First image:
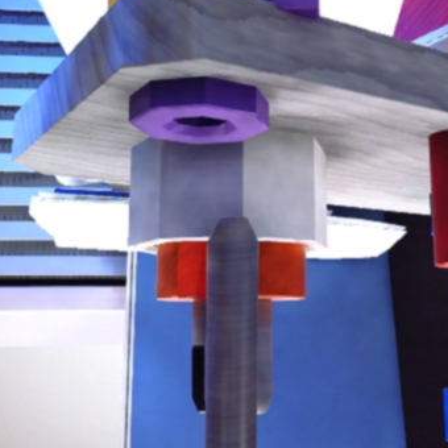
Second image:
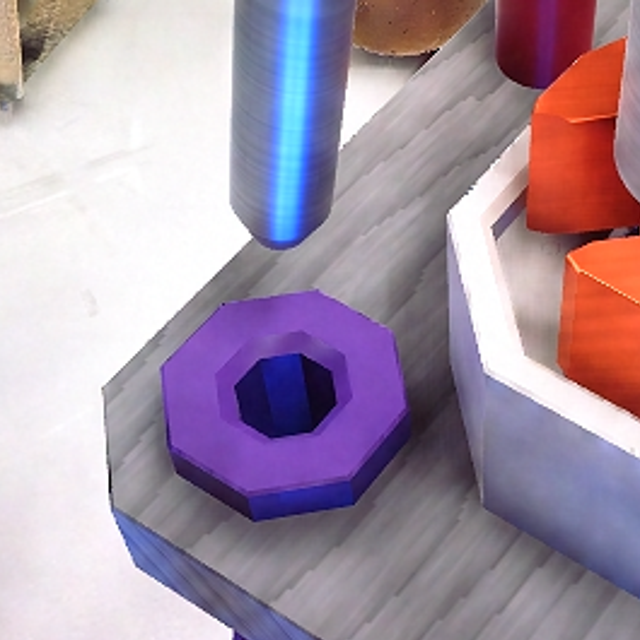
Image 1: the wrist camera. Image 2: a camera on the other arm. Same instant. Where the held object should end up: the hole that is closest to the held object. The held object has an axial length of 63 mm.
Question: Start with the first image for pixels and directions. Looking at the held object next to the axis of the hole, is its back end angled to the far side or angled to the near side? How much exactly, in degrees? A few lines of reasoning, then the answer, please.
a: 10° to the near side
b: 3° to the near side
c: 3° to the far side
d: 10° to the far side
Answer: If it were straight, the held object would be seen about 81° from end-on
It's seen about 91° from end-on
Its back end leans 91 - 81 = 10° to the far side, so its leading end points to the near side
Final answer: d
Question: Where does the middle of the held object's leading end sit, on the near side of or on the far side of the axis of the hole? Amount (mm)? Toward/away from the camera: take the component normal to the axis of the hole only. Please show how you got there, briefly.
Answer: The first image: leading end at [233, 216], hole at [199, 127]
The second image: leading end at [278, 229], hole at [283, 386]
Let g be the gap along the axis, d the offset away from the first image's camera, and s the offset to the right in the first image
s ≈ 4.8 mm
In the first image it looks 12.0 mm out along the axis: 0.96 g + 0.27 d - 0.01 s = 12.0
In the second image it looks 1.8 mm across the axis (right is positive): 0.94 d + 0.34 s = 1.8
Solving: g = 12.5 mm, d = 0.2 mm
Final answer: Far side, 0.2 mm
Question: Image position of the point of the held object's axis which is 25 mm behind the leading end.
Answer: [231, 400]
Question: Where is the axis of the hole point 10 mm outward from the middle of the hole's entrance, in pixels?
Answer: [198, 197]
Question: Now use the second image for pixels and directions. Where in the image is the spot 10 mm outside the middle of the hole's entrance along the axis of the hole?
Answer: [267, 305]
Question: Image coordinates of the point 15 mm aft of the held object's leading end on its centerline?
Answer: [290, 74]
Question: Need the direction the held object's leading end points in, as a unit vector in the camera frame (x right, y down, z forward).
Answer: [-0.18, 0.51, 0.84]
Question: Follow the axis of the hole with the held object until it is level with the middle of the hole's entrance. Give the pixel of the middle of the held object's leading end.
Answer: [297, 336]
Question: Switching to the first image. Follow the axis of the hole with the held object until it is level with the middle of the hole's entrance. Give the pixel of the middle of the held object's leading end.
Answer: [234, 128]
